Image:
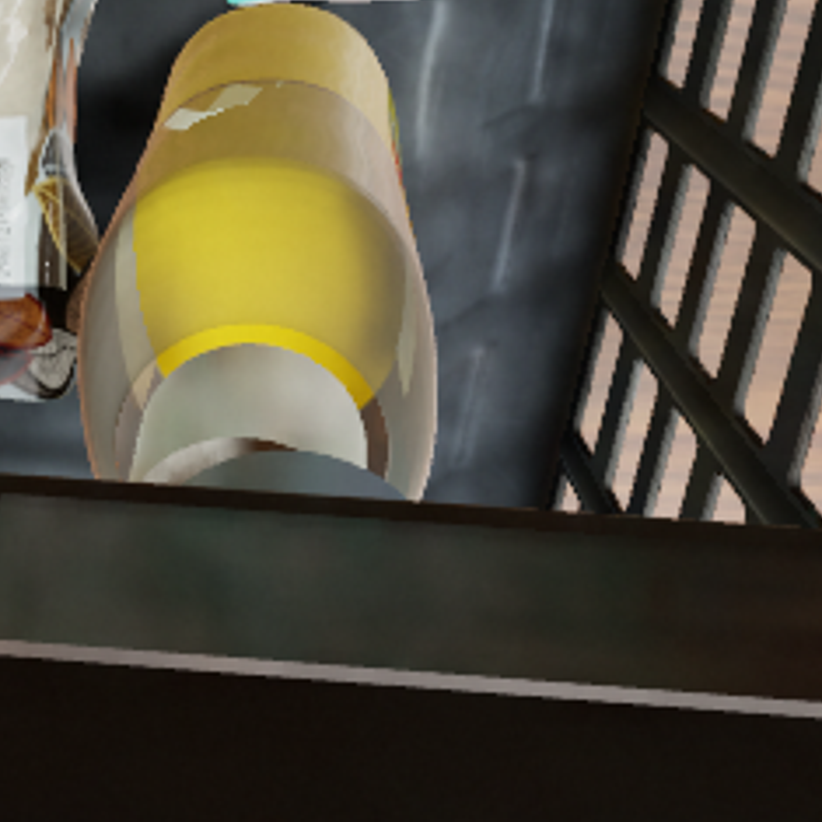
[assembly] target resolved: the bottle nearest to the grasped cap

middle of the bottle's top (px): (241, 554)
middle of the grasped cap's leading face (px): (286, 590)
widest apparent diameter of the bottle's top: 253 px
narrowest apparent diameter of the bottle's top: 219 px
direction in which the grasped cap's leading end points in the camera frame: [0.06, -0.40, 0.91]
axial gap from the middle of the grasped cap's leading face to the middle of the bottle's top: 3 mm
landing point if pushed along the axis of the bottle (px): (287, 574)
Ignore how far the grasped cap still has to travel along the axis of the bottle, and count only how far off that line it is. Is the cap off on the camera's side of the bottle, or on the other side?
the other side
